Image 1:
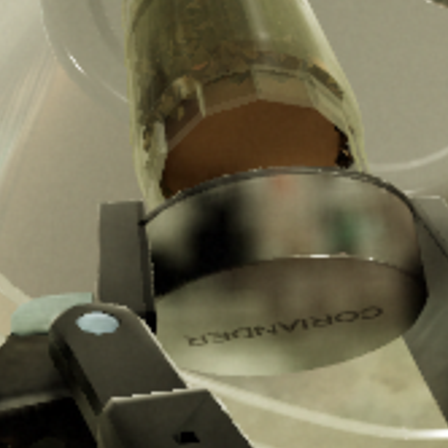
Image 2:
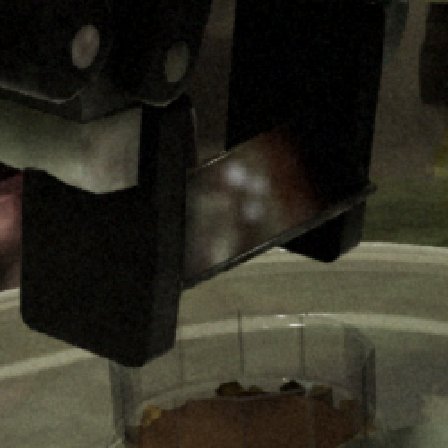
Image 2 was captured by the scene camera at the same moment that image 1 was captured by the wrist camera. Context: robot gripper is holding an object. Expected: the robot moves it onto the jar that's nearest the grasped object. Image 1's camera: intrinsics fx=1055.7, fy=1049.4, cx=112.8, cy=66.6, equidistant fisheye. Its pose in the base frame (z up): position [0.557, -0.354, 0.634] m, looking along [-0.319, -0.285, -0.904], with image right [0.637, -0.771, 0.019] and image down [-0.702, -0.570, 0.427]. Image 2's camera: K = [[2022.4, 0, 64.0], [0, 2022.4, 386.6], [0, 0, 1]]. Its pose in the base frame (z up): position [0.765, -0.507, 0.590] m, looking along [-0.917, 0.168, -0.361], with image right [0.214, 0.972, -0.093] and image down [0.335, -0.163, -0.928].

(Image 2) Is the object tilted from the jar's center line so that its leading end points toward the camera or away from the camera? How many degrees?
16° toward

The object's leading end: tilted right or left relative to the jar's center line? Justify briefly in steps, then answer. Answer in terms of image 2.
Leading end at (234, 262)
10 mm back along its center line: (204, 197)
If it were straight, that would be at (230, 193)
The difference has a component of 26.3 px left
At about 7.19 px/mm, that's 26.3 / 7.19 = 3.7 mm
Its tail end leans asin(3.7 / 10) = 22° that way, so its leading end points right
=> Right
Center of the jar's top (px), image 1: (261, 193)
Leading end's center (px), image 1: (273, 240)
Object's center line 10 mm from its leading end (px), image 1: (279, 298)
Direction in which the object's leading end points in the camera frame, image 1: [-0.01, -0.79, 0.62]
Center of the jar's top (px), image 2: (241, 351)
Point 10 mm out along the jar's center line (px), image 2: (236, 285)
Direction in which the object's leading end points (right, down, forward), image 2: [0.43, 0.90, 0.05]
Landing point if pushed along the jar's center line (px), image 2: (240, 351)
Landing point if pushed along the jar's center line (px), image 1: (261, 194)
